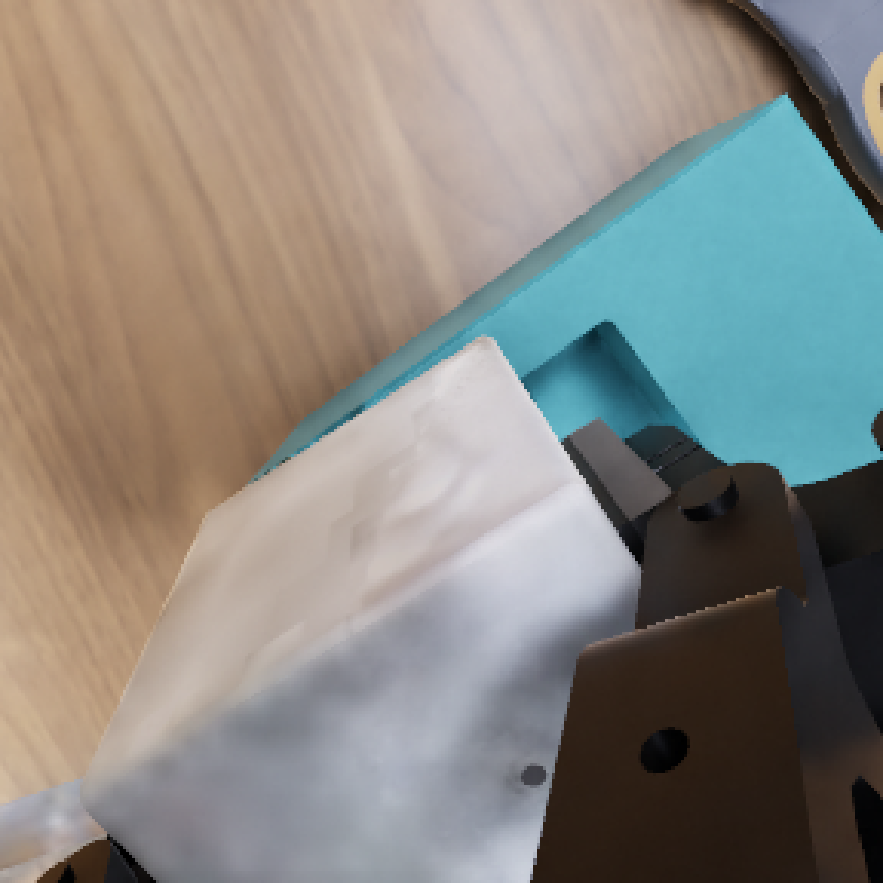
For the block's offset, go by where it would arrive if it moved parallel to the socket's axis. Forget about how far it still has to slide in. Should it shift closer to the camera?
No
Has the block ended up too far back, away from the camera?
No
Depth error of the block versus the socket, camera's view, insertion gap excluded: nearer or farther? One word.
nearer
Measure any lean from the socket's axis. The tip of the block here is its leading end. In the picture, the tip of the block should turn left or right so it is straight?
right
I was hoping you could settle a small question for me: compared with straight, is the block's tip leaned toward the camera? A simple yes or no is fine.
Yes
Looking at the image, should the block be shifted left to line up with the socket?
No
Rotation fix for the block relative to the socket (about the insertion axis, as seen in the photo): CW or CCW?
CCW
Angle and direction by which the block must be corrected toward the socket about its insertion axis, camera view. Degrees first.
4° counterclockwise
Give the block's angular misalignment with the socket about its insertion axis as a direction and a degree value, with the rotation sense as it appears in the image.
clockwise 4 deg
